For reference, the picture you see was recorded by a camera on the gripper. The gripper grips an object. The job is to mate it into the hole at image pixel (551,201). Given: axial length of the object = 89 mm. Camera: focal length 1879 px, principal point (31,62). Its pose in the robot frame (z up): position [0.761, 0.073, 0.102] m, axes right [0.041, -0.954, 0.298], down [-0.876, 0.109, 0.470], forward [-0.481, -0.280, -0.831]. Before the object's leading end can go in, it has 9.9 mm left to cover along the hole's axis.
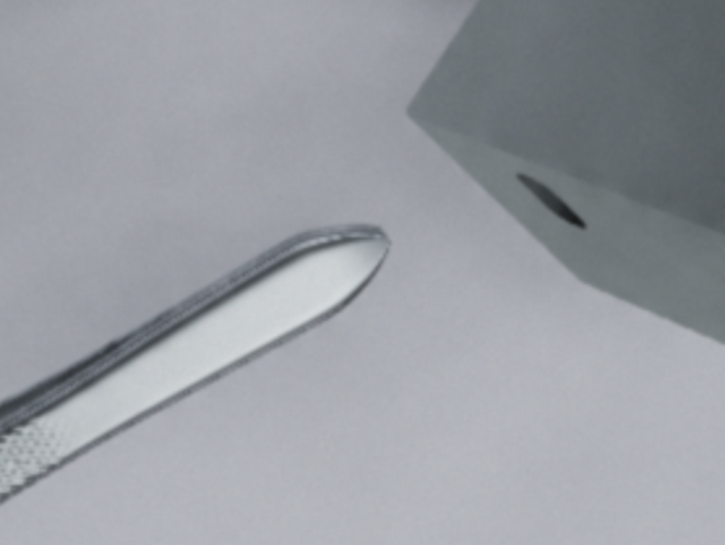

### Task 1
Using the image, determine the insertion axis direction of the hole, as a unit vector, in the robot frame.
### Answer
[0.68, -0.66, -0.32]

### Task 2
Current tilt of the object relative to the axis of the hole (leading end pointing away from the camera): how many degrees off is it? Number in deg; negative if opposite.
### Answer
-4

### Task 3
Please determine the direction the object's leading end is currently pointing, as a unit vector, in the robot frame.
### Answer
[0.50, -0.86, 0.07]

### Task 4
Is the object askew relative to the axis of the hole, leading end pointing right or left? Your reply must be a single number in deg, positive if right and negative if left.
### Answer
27

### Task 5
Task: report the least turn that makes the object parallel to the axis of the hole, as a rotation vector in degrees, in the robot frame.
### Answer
[19, 12, 15]

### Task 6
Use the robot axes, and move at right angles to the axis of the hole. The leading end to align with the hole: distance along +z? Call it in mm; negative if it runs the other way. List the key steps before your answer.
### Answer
Move right ≈ 9.6 mm, along [-0.32, -0.65, 0.69]
Move farther from the camera ≈ 1.0 mm, along [-0.66, -0.36, -0.66]
z: 9.6 × 0.69 + 1.0 × -0.66 = 6.0 mm
Answer: 6.0

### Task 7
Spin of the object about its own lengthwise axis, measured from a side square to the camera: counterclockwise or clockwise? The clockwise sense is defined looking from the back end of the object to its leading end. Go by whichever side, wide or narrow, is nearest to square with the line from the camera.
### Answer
clockwise
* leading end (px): (385,235)
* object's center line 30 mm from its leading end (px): (66,415)
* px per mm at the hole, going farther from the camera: 2.6
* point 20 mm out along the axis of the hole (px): (418,407)
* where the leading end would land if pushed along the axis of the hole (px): (451,135)
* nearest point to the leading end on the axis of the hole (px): (486,302)
